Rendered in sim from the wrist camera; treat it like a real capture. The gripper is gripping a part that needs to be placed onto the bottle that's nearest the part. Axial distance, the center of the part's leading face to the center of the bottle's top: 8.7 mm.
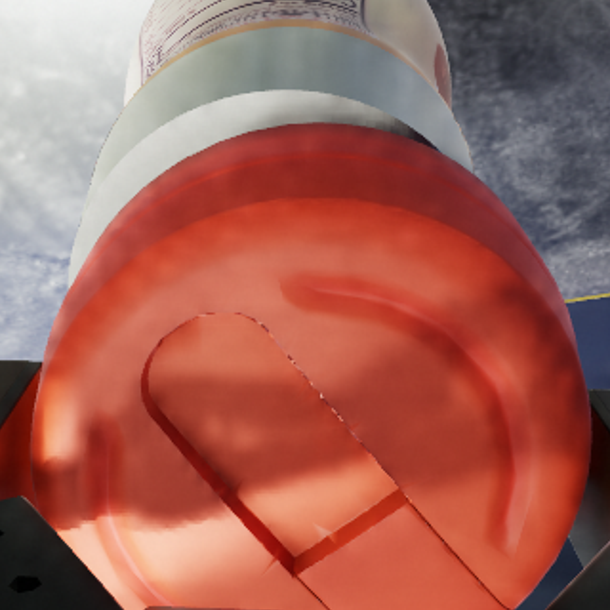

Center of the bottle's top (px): (281, 300)
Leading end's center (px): (305, 363)
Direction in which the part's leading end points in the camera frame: [0.03, -0.39, 0.92]
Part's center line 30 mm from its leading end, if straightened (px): (302, 486)
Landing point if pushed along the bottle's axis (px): (306, 334)
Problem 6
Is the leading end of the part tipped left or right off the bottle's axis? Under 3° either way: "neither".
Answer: neither
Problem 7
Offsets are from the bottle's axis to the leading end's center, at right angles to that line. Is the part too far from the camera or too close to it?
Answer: Too far from the camera, by 5.8 mm.
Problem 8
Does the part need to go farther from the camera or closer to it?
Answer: Closer to the camera, by 5.8 mm.
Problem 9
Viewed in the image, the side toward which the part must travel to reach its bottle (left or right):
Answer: Left
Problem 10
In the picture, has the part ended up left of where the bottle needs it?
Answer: No
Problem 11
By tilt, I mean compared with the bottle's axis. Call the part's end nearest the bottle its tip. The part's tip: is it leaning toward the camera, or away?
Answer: away
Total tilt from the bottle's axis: 4.1°
